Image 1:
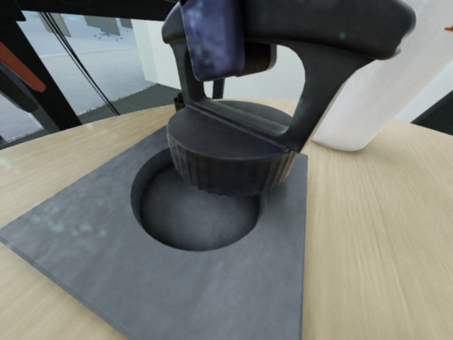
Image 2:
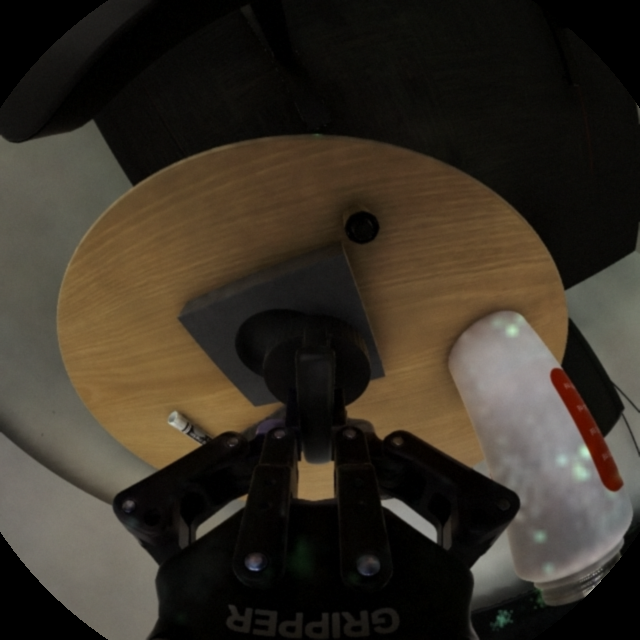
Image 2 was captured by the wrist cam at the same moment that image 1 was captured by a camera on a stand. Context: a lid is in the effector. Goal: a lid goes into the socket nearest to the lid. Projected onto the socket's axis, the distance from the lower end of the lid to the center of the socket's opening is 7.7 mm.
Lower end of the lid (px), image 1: [231, 153]
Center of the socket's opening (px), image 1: [204, 179]
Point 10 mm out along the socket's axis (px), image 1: [204, 167]
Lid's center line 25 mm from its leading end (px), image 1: [234, 112]
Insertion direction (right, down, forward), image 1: [-0.13, 0.68, 0.72]
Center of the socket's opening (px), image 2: [284, 350]
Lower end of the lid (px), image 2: [316, 357]
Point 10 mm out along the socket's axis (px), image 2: [283, 360]
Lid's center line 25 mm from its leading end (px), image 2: [316, 382]
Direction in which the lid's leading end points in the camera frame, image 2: [-0.01, -0.50, 0.86]
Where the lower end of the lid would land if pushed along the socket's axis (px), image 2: [316, 349]
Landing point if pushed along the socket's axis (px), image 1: [230, 162]
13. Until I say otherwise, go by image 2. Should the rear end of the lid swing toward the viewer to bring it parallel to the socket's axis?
No
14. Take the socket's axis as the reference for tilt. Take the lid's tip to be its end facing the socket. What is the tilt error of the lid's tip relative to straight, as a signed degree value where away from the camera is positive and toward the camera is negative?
+8°
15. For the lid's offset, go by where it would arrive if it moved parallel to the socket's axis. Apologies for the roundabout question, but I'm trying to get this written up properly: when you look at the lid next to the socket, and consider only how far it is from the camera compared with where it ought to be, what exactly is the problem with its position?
It's too close to the camera
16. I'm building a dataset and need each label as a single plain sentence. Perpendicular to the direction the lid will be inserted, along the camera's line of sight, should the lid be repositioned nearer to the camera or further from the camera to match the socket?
It should be repositioned further from the camera.
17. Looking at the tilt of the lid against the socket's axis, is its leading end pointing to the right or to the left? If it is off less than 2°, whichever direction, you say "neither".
neither
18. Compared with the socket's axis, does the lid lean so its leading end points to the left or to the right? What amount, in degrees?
Right, 1°
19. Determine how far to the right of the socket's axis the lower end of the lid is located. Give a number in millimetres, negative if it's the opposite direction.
+22.4
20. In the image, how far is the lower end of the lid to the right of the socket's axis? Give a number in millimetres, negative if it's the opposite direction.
+22.4
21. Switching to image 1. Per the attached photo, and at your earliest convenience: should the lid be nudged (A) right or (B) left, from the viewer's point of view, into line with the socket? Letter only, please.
B
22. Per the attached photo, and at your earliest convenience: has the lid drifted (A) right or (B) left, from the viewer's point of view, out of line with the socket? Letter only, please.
A
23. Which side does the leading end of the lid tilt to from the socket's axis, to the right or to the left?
Right
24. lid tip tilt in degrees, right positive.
6
